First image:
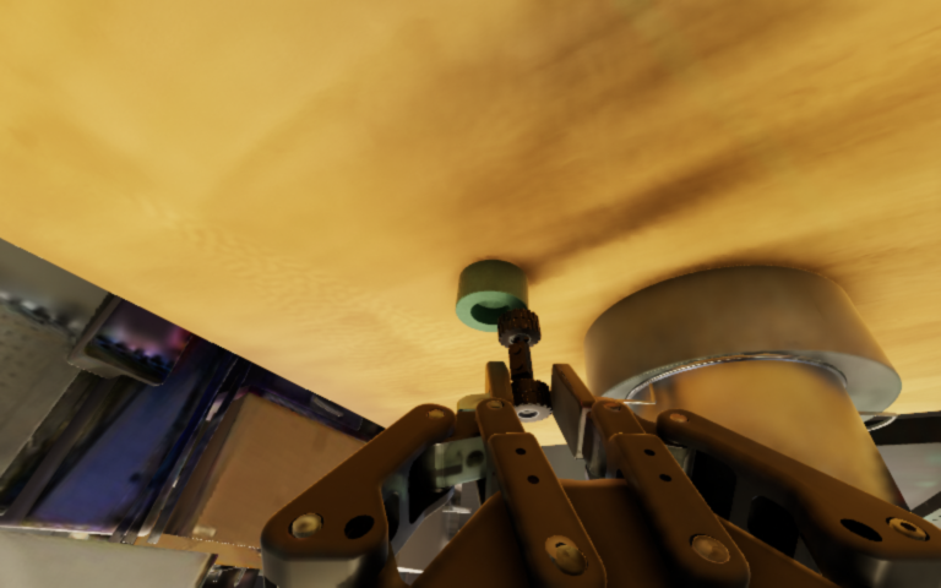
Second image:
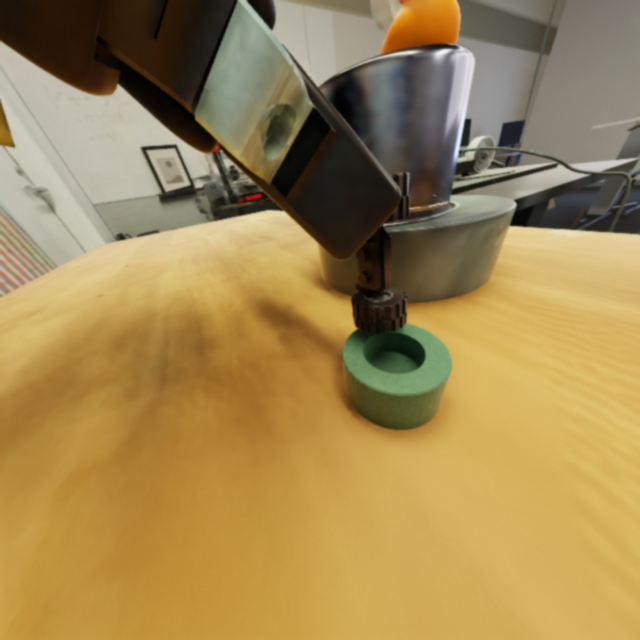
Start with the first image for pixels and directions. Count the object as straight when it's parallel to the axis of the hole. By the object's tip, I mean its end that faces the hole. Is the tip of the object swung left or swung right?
It's swung left.
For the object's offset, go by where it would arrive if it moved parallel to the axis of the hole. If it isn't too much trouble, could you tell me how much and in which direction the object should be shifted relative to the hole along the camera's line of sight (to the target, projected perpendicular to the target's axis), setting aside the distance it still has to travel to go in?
1.1 mm away from the camera
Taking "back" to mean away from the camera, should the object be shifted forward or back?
back
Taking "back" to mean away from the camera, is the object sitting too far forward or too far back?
too far forward
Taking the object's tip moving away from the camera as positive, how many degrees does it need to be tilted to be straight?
-2°
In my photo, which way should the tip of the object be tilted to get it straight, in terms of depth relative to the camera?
Toward the camera
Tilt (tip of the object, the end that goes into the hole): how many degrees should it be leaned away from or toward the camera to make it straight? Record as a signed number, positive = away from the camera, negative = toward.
-2°
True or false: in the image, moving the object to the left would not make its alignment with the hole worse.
True
